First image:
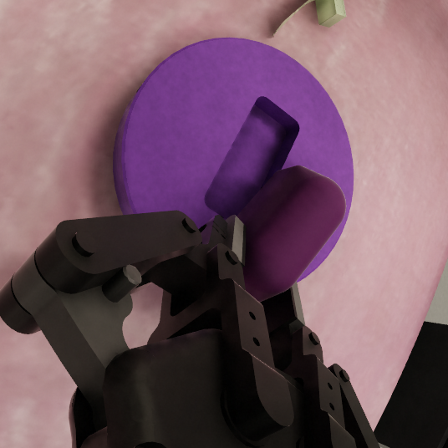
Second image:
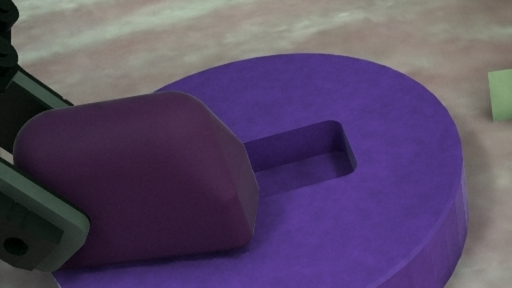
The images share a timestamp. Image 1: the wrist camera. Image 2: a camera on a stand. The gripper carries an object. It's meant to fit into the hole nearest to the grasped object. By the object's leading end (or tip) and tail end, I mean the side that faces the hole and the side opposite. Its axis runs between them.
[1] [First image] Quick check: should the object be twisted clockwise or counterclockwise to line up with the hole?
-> counterclockwise
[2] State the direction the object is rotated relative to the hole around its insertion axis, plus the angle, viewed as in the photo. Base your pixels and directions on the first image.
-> clockwise, 14°
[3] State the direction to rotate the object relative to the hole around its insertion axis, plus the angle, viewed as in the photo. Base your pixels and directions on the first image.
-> counterclockwise, 14°
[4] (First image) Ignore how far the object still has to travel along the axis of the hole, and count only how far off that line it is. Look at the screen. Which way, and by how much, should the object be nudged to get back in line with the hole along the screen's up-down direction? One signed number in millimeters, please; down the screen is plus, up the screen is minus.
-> -34.2 mm
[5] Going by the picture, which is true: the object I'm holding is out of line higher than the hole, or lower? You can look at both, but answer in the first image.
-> lower
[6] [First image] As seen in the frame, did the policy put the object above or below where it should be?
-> Below
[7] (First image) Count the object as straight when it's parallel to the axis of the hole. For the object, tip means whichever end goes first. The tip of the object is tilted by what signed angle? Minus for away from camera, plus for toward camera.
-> -3°
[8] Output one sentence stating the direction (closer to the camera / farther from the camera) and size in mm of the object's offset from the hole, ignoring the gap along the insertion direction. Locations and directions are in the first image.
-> The object is 7.0 mm closer to the camera.
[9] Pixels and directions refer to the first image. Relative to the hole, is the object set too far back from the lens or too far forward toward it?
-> Too far forward toward the lens, 7.0 mm.
